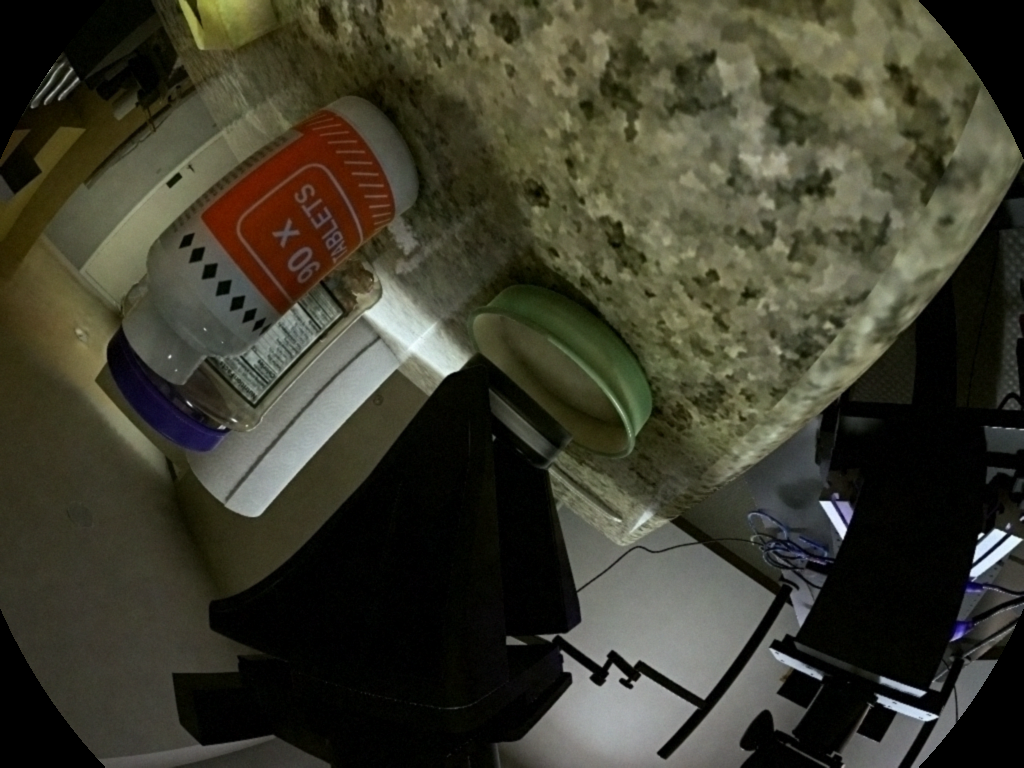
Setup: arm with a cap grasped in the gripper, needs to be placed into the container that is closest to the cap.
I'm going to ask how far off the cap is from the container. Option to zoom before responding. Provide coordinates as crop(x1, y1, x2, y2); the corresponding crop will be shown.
crop(440, 170, 770, 500)
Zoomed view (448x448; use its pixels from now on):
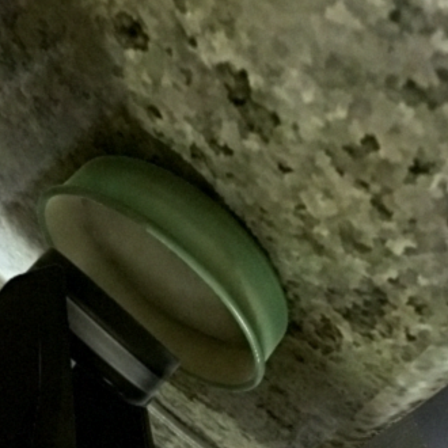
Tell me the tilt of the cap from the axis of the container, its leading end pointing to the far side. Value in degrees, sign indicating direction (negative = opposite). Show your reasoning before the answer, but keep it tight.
If it were straight, the cap would be seen about 73° from end-on
It's seen about 89° from end-on
Its back end leans 89 - 73 = 16° to the far side, so its leading end points to the near side
Final answer: -16
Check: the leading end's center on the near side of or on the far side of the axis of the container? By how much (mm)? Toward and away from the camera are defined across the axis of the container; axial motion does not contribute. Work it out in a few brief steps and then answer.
Leading end at (116, 303), container at (140, 300)
Gap along the axis ≈ 8.9 mm
Pushed straight in, it lands at (140, 276)
Its miss has a component of 17.5 px to the near side
Scale that way ≈ 1.37 px/mm
Offset = 17.5 / 1.37 = 12.8 mm
Final answer: Near side, 12.8 mm
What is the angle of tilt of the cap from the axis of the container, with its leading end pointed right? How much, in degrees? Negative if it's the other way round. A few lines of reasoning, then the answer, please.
Leading end at (116, 303)
10 mm back along its center line: (87, 336)
If it were straight, that would be at (87, 335)
The difference has a component of 0.3 px left
At about 4.39 px/mm, that's 0.3 / 4.39 = 0.1 mm
Its back end leans asin(0.1 / 10) = 1° that way, so its leading end points right
Final answer: 1
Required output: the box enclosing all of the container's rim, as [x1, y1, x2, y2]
[42, 196, 253, 387]
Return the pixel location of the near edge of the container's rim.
(180, 258)
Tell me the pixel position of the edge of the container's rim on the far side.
(116, 325)
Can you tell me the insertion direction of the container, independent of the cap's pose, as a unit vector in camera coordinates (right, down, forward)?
[0.65, -0.71, 0.28]
